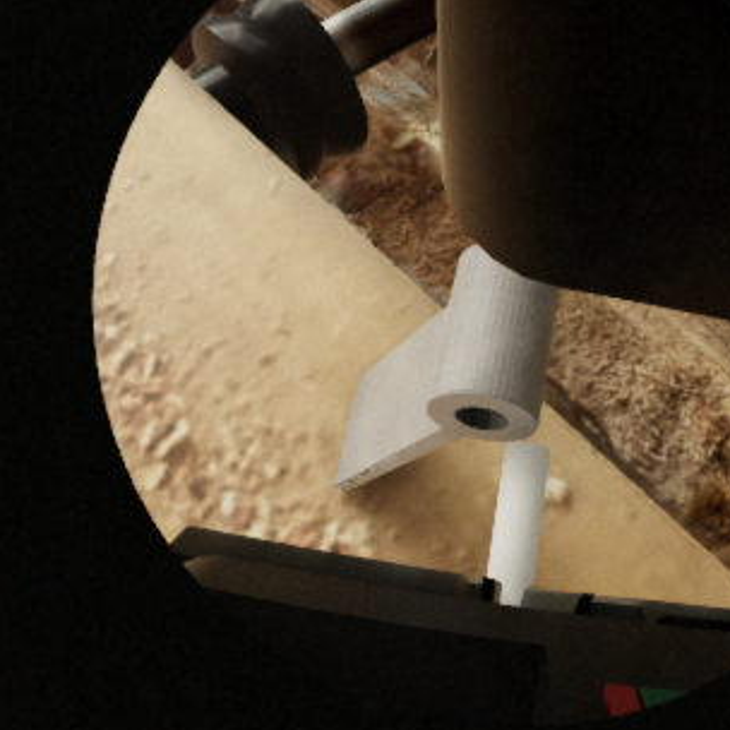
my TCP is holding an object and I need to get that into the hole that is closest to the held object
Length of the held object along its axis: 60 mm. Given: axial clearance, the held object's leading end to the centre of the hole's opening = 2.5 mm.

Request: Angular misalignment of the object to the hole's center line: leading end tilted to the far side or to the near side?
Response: near side

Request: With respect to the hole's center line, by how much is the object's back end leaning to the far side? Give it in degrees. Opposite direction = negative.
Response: 5

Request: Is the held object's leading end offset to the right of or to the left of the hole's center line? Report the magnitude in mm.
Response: 9 mm right

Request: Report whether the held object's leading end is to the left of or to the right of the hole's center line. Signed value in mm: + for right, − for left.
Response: 9

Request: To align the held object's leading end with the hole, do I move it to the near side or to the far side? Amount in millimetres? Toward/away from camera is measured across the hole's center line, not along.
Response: 4 mm to the near side

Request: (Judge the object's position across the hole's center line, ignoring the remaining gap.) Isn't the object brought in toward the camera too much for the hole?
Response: No
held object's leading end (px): (527,449)
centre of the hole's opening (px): (481,419)
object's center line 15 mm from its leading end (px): (516,534)
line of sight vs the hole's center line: 67 degrees
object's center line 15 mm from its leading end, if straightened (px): (515,532)
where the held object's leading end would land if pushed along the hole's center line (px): (529,435)
